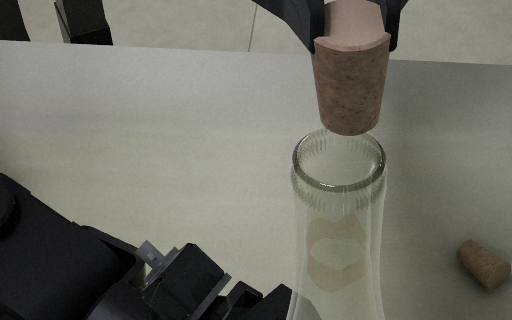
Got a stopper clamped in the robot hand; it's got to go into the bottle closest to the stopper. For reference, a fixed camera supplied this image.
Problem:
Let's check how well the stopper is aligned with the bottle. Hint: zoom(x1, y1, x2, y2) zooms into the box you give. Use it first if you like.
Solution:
zoom(200, 0, 470, 270)
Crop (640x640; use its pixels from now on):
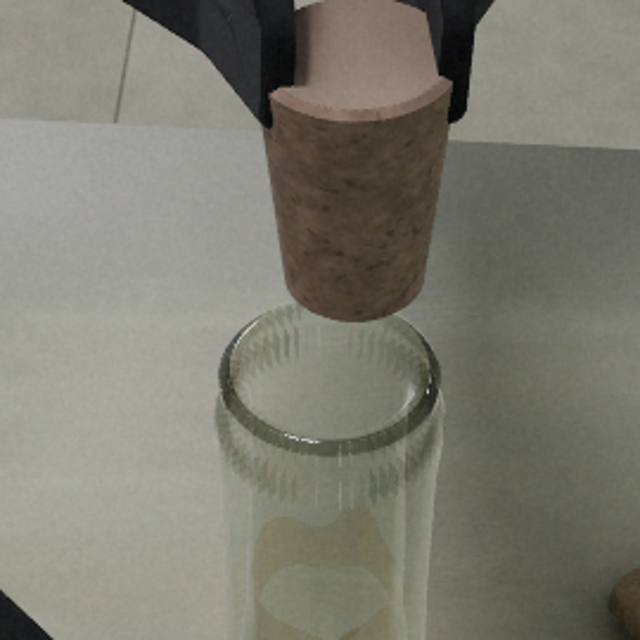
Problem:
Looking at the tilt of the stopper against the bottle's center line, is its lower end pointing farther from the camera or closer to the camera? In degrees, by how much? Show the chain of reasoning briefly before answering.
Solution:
If it were straight, the stopper would be seen about 47° from end-on
It's seen about 48° from end-on
Its top leans 48 - 47 = 1° farther from the camera, so its lower end points closer to the camera
=> 1° closer
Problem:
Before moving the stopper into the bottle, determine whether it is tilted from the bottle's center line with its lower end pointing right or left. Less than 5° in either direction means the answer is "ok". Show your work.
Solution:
Lower end at x=354, y=279
30 mm back along its center line: x=356, y=77
If it were straight, that would be at x=361, y=80
The difference has a component of 6.0 px left
At about 9.08 px/mm, that's 6.0 / 9.08 = 0.7 mm
Its top leans asin(0.7 / 30) = 1° that way, so its lower end points right
=> ok
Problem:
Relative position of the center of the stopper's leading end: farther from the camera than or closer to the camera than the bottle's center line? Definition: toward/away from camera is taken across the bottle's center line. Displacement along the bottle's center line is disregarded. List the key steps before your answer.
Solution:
Lower end at x=354, y=279, bottle at x=329, y=367
Gap along the axis ≈ 13.6 mm
Pushed straight in, it lands at x=351, y=359
Its miss has a component of 9.1 px farther from the camera
Scale that way ≈ 5.67 px/mm
Offset = 9.1 / 5.67 = 1.6 mm
=> farther
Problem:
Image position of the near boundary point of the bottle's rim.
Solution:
x=326, y=432
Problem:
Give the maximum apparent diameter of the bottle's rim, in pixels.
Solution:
177
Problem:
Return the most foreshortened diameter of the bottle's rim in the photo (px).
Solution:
123
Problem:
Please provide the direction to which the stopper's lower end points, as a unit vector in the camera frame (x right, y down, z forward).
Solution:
[0.07, 0.72, 0.69]
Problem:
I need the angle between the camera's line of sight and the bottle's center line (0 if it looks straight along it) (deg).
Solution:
45
